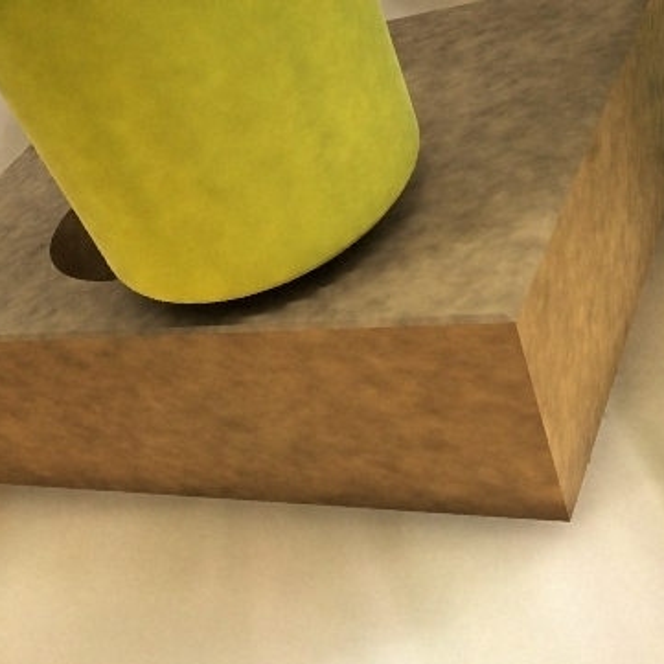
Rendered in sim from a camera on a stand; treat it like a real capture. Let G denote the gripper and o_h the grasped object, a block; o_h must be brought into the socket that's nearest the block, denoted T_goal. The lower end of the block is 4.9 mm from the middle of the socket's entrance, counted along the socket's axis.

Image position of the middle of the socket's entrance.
(183, 191)
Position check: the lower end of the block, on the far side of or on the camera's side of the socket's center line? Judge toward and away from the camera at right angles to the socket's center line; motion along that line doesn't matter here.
Camera's side
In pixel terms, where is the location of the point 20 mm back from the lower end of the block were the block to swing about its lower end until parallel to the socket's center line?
(188, 22)
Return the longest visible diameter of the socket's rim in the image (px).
299 px
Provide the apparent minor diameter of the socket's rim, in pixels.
118 px
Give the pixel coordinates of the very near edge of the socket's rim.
(206, 254)
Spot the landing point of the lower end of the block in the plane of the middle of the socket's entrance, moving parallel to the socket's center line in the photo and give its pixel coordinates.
(274, 226)
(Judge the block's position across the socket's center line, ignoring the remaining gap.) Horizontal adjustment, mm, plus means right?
-8.5 mm
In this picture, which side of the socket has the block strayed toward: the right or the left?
It has strayed toward the right.
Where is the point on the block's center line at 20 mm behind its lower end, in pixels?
(185, 33)
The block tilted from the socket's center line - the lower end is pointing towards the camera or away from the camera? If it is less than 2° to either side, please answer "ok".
Away
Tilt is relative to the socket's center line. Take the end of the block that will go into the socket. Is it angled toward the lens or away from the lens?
Away from the lens
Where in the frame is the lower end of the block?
(258, 190)
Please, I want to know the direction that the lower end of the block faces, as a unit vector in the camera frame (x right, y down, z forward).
[0.37, 0.62, 0.69]
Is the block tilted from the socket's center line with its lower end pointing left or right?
Right
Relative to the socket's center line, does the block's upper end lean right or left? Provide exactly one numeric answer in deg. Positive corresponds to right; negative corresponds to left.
-2.4
